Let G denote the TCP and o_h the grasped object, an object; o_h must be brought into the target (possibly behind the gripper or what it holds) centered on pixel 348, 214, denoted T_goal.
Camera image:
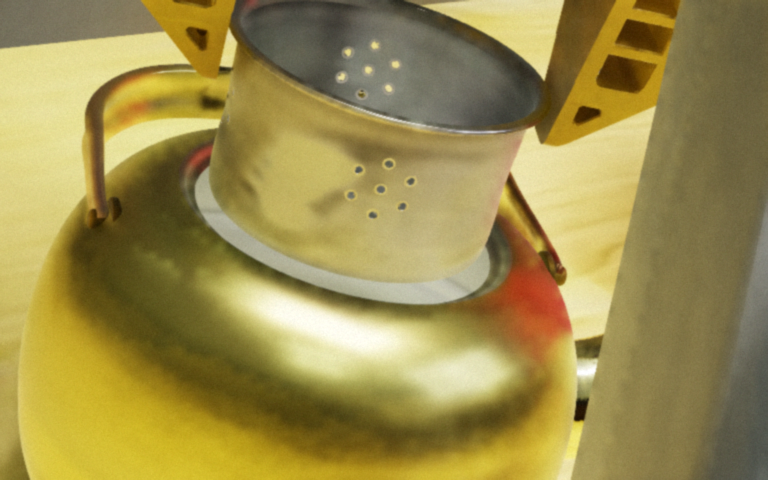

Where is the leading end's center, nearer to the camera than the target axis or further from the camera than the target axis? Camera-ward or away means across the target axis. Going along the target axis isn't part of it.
nearer
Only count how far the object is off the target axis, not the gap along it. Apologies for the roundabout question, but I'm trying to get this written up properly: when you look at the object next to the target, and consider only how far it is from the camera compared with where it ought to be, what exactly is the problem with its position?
It's too close to the camera
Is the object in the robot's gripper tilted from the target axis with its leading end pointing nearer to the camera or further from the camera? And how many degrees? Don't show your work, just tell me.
0 degrees
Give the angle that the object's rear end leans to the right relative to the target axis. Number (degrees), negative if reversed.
0
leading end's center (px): [342, 220]
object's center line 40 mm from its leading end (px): [388, 64]
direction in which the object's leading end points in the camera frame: [-0.26, 0.86, 0.43]
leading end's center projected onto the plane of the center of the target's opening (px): [340, 227]
